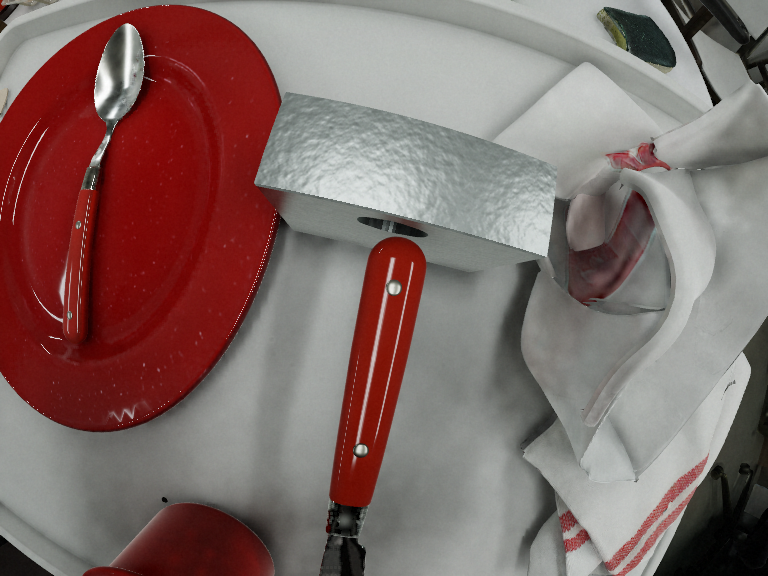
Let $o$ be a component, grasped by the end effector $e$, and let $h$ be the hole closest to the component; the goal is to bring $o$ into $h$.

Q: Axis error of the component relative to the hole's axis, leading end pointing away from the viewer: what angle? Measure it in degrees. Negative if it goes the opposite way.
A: 4
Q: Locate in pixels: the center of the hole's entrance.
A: [392, 227]
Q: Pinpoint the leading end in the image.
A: [402, 237]
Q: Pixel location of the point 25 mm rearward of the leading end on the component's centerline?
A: [386, 315]
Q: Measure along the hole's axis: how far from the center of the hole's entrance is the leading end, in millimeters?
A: 2.5 mm
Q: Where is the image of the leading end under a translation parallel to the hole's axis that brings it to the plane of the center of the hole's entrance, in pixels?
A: [404, 230]
